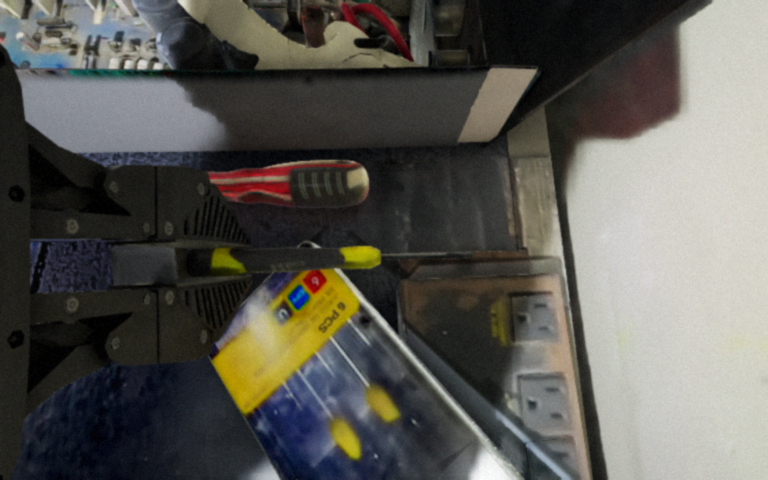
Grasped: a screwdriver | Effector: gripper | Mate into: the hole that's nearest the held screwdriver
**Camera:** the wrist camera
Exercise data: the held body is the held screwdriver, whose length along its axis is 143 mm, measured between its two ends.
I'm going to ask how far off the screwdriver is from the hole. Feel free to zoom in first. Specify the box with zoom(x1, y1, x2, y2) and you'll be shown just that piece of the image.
zoom(160, 170, 310, 320)
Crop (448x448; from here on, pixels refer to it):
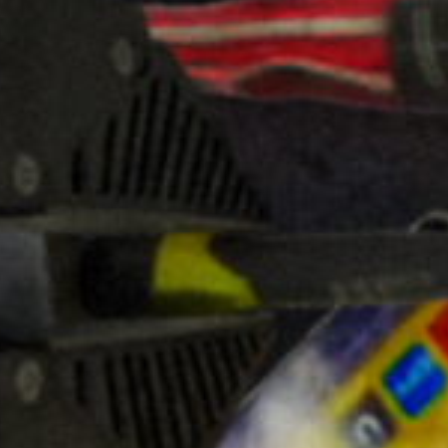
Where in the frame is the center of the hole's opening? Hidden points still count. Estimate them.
(98,276)
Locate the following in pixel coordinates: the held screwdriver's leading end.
(95,277)
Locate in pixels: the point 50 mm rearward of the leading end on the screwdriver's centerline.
(394,269)
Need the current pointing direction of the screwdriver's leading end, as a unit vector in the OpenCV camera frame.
[-1.00, 0.03, -0.05]
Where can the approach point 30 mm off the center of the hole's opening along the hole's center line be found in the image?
(276,269)
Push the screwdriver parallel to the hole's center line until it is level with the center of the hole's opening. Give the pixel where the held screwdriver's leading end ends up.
(91,277)
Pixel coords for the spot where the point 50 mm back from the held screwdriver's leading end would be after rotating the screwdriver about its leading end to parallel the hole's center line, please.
(394,265)
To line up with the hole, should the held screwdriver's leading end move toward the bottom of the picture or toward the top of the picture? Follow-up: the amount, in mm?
up, 0.2 mm
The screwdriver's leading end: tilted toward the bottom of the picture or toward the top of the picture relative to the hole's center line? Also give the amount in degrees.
up, 0.7°
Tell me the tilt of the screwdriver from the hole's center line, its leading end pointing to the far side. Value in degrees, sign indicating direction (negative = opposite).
0.2
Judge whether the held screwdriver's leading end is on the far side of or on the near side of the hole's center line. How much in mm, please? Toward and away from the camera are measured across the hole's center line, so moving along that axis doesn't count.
near side, 2.7 mm
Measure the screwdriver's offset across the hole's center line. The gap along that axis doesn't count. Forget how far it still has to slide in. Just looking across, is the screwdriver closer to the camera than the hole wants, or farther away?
closer
